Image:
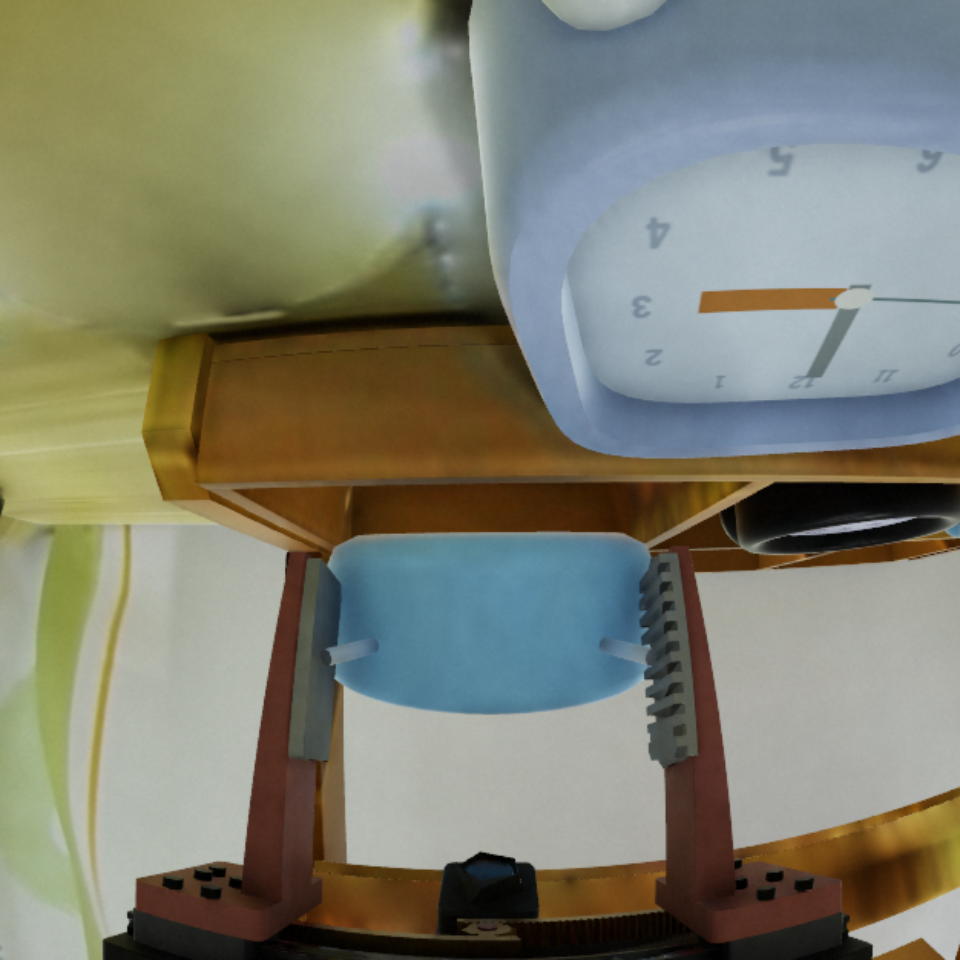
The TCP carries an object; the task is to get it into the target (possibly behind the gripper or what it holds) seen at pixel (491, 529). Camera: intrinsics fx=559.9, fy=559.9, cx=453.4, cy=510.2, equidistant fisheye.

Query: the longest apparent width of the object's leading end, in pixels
288

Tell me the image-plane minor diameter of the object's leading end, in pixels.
7

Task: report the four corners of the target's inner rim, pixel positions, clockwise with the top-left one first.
(229, 487), (756, 482), (629, 551), (346, 553)

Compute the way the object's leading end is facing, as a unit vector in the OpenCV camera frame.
[-0.01, -1.00, 0.07]

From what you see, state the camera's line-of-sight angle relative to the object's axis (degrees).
89

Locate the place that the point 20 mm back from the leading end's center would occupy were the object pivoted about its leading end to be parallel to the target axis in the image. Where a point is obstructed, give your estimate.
(490, 609)

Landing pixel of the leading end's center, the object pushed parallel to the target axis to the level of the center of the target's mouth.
(489, 513)

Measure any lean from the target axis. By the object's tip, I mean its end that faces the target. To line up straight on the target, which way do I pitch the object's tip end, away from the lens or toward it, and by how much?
Away from the lens, 8°

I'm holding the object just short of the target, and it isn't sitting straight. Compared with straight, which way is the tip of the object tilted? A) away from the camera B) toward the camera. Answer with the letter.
B

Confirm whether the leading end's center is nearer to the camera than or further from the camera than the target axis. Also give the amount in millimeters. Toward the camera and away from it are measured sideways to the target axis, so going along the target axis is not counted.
Can't tell exactly from this view: somewhere between 34.0 mm nearer and 21.0 mm nearer. I'd look again from closer, or from another side.

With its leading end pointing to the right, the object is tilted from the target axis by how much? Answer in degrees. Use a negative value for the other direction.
0

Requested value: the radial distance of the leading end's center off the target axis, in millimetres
26.9
